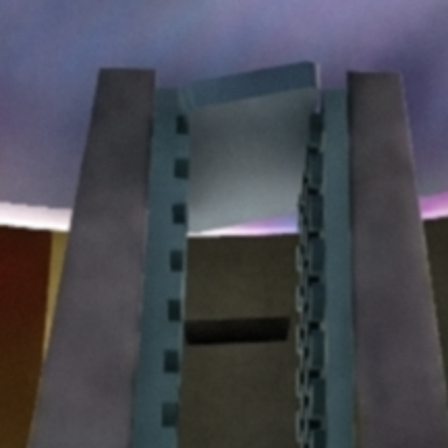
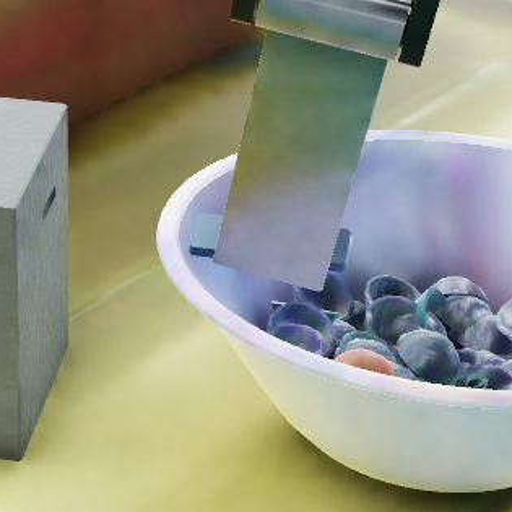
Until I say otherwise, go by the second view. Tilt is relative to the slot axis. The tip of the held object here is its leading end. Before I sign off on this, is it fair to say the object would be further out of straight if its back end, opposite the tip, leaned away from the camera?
No
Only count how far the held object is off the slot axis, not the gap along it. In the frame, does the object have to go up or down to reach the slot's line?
It has to go up in the frame.
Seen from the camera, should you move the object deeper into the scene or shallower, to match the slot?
Shallower
